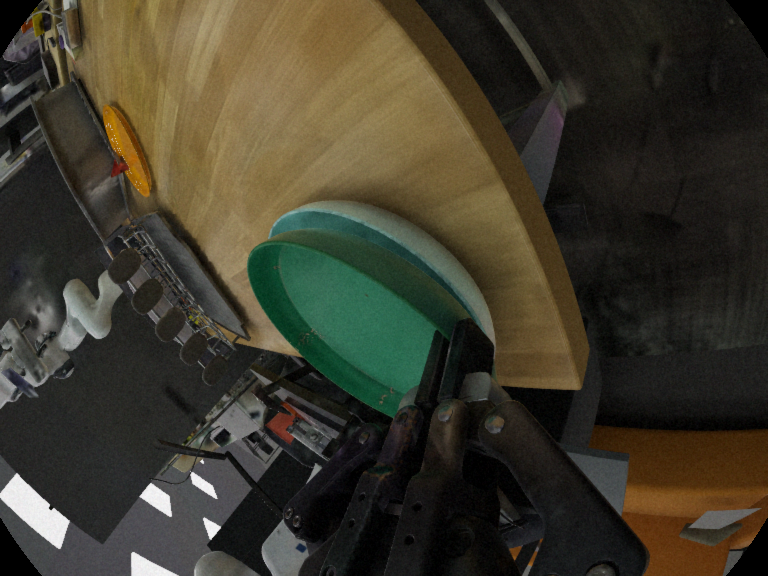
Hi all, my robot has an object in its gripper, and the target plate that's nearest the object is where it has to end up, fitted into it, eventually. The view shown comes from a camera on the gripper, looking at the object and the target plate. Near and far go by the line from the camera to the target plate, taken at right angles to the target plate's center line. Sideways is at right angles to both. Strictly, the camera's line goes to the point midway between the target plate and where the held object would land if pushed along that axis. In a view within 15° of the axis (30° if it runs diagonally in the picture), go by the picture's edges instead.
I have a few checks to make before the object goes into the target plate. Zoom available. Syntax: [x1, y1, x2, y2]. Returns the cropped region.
[200, 130, 630, 560]
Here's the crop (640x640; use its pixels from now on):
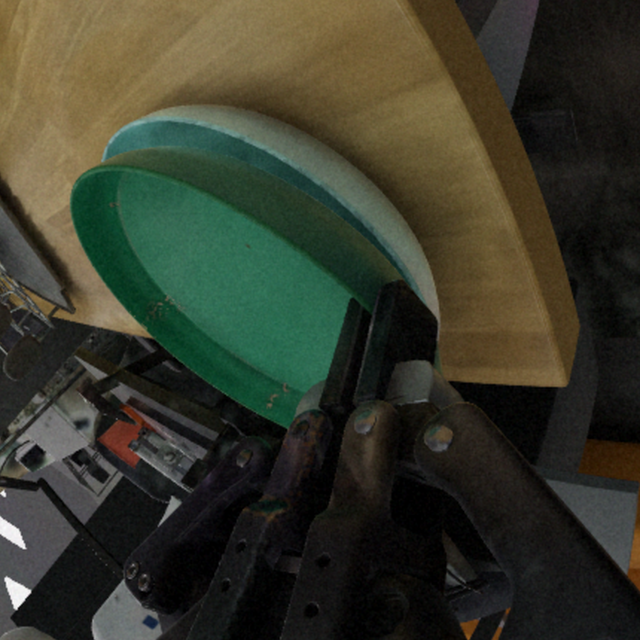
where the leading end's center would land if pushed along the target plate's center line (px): (264, 294)

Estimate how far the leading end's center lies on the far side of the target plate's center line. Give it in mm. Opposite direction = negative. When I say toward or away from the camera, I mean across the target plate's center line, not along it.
-8.1

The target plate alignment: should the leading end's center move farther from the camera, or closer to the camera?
farther
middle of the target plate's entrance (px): (244, 289)
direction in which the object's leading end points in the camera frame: [0.52, -0.67, 0.53]
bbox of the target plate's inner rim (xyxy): [103, 123, 429, 401]
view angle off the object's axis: 65°
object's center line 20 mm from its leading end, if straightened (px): (234, 334)
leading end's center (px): (259, 301)
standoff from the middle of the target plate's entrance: 3.9 mm

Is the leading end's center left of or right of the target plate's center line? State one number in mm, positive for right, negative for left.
8.6

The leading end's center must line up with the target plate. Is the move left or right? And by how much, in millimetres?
left, 8.6 mm

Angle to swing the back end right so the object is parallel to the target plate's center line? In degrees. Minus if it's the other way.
-1

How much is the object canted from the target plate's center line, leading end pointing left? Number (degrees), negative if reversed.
1
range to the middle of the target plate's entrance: 21.5 cm
